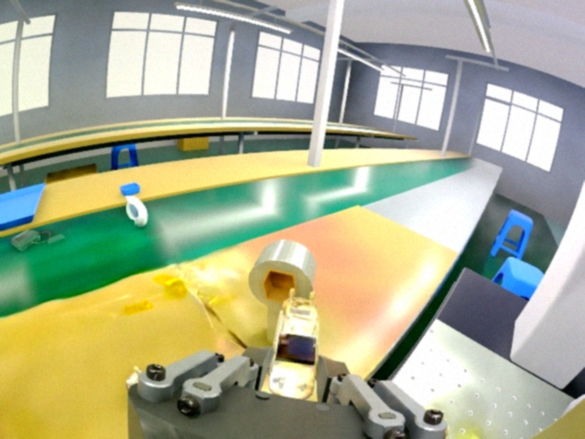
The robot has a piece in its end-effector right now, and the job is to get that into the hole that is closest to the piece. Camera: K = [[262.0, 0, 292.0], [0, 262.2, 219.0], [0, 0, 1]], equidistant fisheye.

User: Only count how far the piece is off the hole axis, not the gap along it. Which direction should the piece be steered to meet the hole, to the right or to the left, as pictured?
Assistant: It should be steered to the left.

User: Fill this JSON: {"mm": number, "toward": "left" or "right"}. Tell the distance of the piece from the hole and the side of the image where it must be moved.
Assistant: {"mm": 20.7, "toward": "left"}

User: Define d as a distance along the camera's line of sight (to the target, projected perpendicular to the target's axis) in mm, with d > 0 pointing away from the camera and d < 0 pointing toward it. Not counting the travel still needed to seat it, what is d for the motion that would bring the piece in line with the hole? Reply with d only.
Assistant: 11.1

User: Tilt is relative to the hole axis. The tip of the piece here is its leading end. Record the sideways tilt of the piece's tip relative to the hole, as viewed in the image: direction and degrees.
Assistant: Left, 6°

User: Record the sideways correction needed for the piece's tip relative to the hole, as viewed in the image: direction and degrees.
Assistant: Right, 6°
